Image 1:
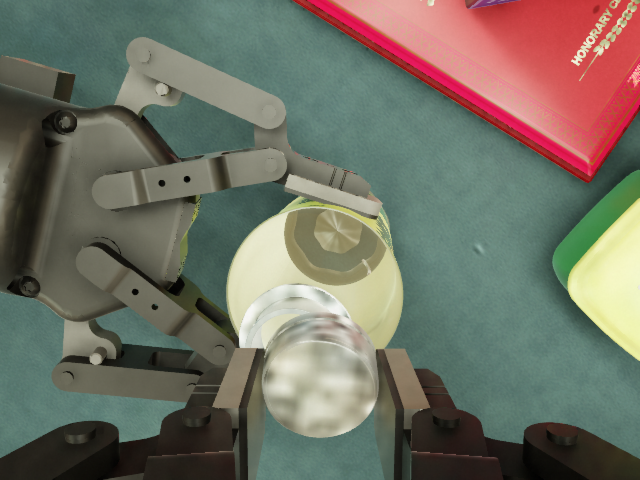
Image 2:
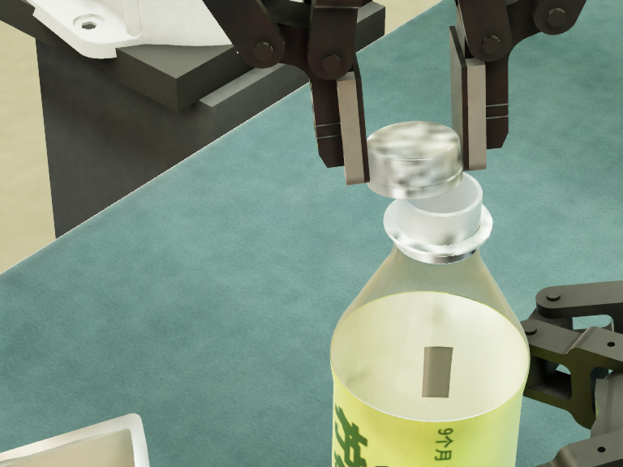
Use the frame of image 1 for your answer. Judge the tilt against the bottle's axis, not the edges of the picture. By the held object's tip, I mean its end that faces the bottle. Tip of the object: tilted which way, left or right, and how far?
6° to the left

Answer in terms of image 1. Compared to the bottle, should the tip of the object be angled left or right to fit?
Right.

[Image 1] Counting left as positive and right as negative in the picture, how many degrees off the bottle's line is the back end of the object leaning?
-6°

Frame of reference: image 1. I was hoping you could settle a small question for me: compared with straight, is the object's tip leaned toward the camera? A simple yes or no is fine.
Yes

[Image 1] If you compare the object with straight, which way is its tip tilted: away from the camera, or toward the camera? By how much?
Toward the camera, 9 degrees

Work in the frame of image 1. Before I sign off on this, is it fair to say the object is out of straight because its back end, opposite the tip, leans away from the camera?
Yes

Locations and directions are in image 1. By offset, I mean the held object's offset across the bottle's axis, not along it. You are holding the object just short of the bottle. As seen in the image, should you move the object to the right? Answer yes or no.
No

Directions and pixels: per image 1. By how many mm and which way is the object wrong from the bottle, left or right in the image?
7.3 mm right
